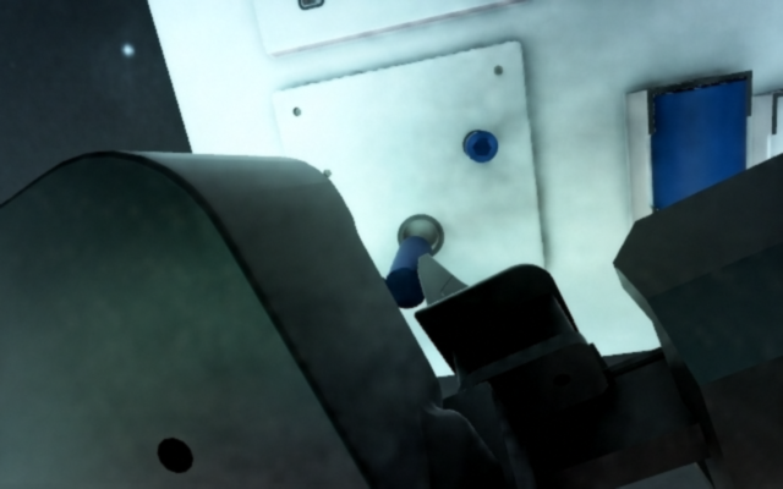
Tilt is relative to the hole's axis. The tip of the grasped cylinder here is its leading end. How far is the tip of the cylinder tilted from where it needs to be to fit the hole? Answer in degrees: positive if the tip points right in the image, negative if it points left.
+3.0°
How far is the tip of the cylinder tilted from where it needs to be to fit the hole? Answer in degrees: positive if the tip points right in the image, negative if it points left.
+3.0°
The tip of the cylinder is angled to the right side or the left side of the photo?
It is angled to the right side.
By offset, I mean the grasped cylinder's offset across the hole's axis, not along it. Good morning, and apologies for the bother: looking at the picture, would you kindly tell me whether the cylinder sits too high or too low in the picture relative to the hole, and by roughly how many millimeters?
Too low, by 7 mm
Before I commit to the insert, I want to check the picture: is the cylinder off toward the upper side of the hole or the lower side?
It's off toward the lower side in the picture.
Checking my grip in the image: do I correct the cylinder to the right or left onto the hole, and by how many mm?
Right, 2 mm
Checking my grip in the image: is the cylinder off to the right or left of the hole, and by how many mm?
Left, 2 mm
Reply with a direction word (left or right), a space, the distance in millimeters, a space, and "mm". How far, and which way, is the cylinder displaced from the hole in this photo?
left 2 mm
